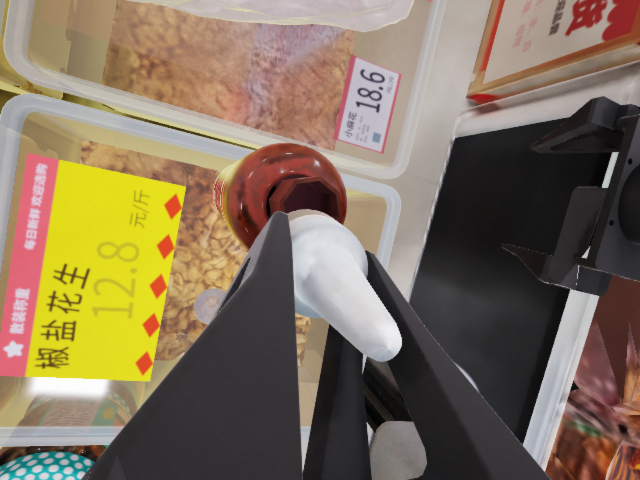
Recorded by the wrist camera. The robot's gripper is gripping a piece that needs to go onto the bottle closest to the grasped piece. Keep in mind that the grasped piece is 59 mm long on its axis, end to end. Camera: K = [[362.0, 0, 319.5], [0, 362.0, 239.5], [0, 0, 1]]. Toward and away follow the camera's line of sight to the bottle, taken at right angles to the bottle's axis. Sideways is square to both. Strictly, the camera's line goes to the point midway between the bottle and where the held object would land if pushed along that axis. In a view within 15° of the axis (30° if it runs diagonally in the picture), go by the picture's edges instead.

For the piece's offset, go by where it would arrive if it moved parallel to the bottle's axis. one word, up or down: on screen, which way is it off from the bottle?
down

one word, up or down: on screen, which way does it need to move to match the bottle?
up

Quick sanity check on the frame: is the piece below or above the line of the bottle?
Below

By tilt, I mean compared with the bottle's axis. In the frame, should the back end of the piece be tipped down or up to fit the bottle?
up

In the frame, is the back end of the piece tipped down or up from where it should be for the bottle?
down
